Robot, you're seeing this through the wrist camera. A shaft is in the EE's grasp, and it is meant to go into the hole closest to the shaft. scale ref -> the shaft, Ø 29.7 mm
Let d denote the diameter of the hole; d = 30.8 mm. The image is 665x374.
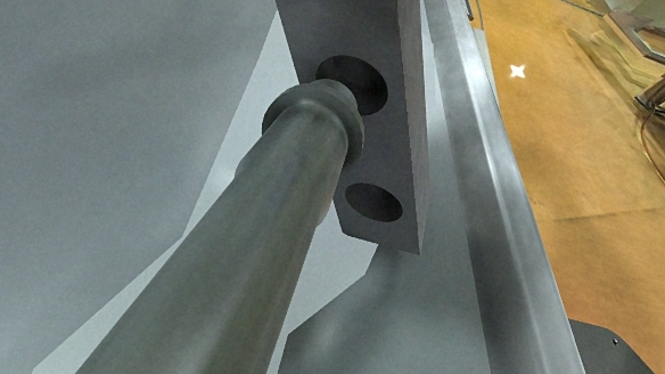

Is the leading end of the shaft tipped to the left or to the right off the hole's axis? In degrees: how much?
1° left

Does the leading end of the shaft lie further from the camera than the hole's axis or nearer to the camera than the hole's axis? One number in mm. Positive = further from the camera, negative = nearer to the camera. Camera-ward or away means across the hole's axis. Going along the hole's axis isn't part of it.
-5.9

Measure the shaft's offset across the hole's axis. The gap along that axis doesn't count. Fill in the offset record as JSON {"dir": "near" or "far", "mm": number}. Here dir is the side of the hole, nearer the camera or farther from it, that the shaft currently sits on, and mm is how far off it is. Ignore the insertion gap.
{"dir": "near", "mm": 5.9}

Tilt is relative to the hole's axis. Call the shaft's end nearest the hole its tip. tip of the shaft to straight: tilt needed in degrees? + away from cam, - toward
-23°

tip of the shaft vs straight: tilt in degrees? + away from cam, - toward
+23°
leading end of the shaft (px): (327, 106)
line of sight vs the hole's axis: 44°
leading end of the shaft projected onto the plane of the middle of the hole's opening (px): (346, 72)
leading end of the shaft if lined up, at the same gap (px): (332, 122)
